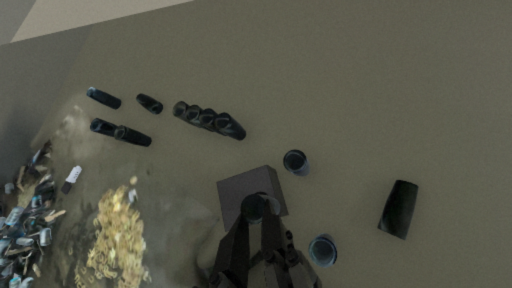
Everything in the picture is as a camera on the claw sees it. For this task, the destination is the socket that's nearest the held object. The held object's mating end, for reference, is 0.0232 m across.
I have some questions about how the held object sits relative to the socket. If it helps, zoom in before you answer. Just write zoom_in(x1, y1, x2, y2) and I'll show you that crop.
zoom_in(210, 150, 310, 250)
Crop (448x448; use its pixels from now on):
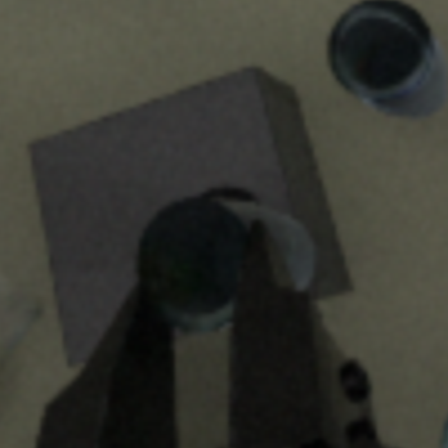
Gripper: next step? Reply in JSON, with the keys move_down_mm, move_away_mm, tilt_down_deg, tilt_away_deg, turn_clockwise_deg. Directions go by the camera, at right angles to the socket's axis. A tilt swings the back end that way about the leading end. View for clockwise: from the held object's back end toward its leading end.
{"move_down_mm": -3.9, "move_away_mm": 13.2, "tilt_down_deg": -1, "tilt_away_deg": 0, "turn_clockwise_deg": 0}
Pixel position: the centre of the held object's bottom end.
[276, 256]
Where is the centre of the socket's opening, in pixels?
[226, 238]
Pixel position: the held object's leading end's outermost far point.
[237, 256]
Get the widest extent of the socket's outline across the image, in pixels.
107 px
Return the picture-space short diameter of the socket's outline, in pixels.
97 px
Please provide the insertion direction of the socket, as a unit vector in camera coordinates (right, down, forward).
[0.35, 0.27, 0.90]
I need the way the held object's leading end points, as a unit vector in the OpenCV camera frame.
[0.35, 0.25, 0.90]
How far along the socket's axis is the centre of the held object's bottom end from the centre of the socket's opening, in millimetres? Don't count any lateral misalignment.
Can't tell exactly at this size: about 0 to 11 mm. A closer look would help.
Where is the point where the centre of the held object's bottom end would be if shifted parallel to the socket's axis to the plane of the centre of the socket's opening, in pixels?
[279, 256]
